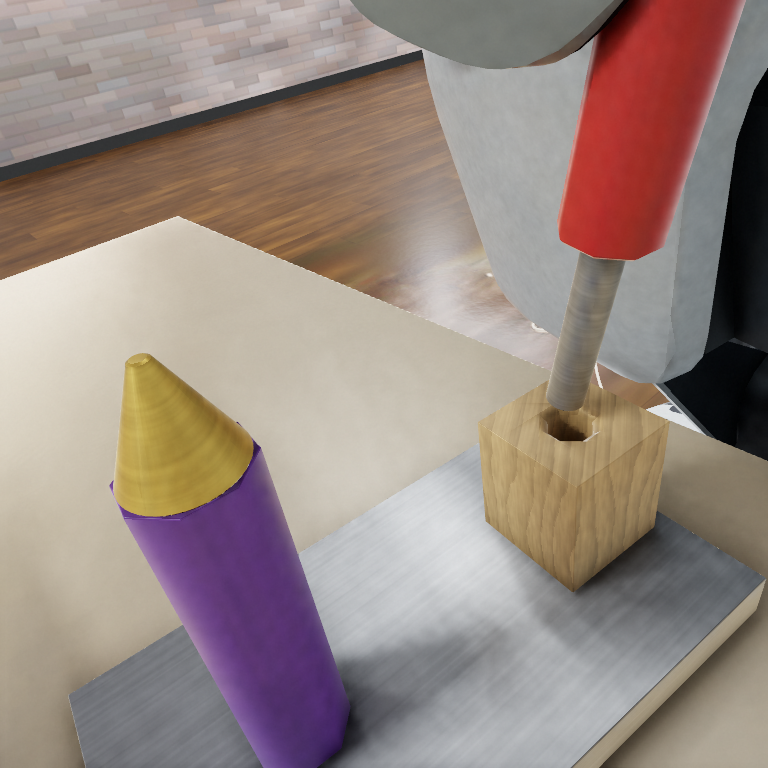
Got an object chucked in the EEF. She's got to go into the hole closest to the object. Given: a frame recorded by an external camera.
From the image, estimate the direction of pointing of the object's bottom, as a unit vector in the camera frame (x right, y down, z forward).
[0.00, 0.76, 0.65]
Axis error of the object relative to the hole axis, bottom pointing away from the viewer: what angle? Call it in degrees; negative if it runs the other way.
4
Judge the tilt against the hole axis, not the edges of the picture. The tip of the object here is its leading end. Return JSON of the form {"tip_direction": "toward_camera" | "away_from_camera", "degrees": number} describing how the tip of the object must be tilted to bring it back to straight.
{"tip_direction": "toward_camera", "degrees": 4}
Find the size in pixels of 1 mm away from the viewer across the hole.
2.7
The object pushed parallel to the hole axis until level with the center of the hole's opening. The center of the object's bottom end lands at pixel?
(564, 417)
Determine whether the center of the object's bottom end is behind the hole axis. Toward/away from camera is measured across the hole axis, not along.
yes
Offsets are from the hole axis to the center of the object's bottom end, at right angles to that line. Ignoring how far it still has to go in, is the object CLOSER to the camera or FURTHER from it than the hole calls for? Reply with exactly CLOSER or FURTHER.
FURTHER
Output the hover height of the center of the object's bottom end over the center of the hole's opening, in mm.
5.0 mm
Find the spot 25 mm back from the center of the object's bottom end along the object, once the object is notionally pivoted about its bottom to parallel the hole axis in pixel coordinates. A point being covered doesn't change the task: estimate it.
(566, 301)
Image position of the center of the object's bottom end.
(564, 400)
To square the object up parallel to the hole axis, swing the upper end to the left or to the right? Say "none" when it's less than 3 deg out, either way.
left
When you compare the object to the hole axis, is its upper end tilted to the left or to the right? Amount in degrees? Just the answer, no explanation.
right, 10 deg
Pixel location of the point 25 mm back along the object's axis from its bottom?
(589, 307)
